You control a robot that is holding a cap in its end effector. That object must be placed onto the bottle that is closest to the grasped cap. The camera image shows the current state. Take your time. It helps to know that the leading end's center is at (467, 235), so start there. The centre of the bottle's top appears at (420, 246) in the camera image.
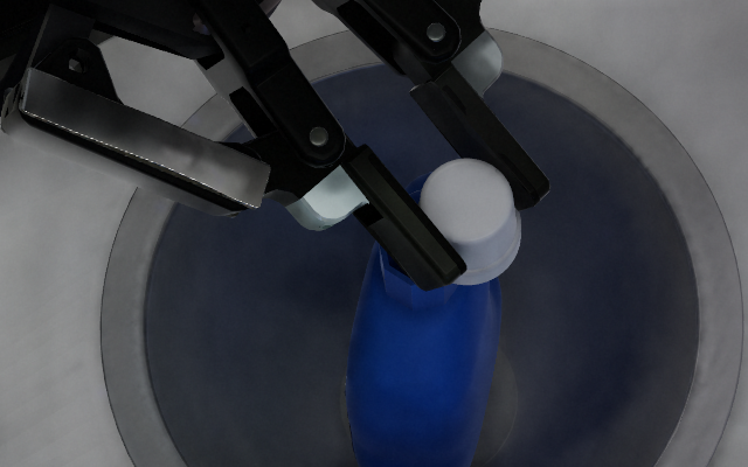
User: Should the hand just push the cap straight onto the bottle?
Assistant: No. Shift the cap 11.3 mm left. Then guide it straight on.
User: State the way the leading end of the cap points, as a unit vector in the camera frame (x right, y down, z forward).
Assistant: [0.03, 0.36, 0.93]
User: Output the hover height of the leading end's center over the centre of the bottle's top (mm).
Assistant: 6.8 mm
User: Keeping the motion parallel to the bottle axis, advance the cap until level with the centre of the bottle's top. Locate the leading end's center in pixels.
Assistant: (467, 245)
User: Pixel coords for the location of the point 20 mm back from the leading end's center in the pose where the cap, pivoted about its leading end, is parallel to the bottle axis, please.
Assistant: (466, 203)
